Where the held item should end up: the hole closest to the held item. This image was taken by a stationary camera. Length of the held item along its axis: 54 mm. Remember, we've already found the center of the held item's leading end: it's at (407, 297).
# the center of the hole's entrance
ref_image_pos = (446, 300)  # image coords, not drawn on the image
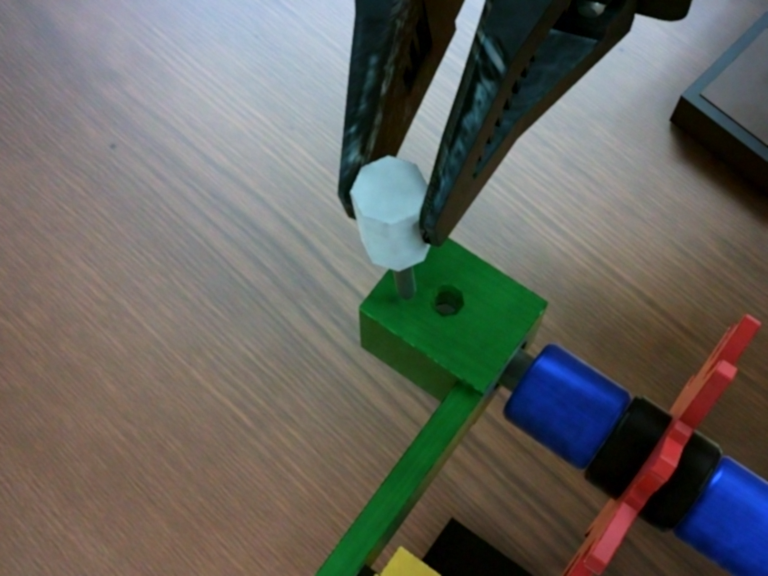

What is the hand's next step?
Swing the held item's top 5° right, pivoting on its leading end. Move the held item 9.3 mm right and 1.1 mm to the far side. Then slide it straight in.
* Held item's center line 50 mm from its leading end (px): (391, 199)
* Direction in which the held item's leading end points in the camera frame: [0.08, 0.39, 0.92]
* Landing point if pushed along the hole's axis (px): (407, 300)
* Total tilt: 5°
